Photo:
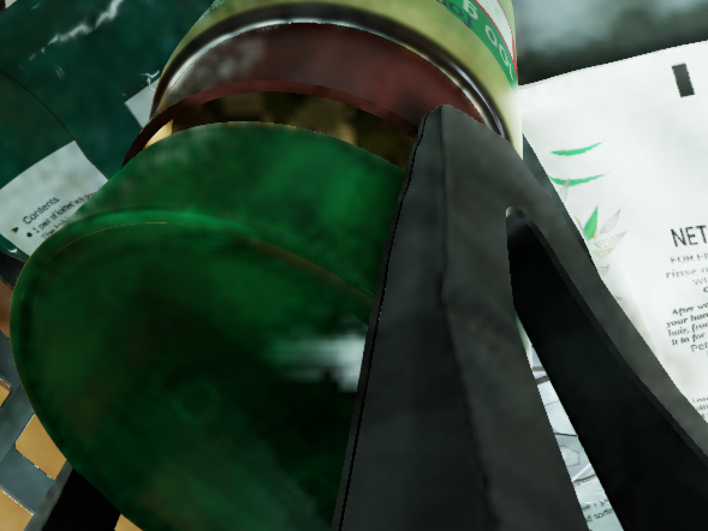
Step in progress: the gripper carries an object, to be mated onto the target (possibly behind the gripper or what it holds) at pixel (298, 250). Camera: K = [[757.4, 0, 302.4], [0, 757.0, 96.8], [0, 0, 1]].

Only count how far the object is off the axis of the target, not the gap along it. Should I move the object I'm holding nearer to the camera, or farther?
I should move it nearer.
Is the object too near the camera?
No
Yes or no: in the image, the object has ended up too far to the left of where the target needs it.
No
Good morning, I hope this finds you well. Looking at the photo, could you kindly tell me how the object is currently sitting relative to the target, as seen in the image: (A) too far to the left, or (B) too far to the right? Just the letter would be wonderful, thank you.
B
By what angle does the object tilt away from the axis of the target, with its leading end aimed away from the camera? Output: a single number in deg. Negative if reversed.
1
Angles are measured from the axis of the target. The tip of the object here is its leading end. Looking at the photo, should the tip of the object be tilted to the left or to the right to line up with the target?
To the left.
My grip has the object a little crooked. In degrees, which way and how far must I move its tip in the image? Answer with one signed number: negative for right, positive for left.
8°
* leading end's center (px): (293, 322)
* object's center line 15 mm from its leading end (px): (252, 403)
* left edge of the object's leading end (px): (95, 230)
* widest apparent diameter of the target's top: 394 px
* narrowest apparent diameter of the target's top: 286 px
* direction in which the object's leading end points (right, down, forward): [0.34, -0.45, 0.83]
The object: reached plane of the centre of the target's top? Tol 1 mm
no
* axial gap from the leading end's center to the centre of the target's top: 9.1 mm
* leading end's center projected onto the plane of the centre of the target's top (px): (307, 277)
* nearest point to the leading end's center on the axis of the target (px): (283, 293)
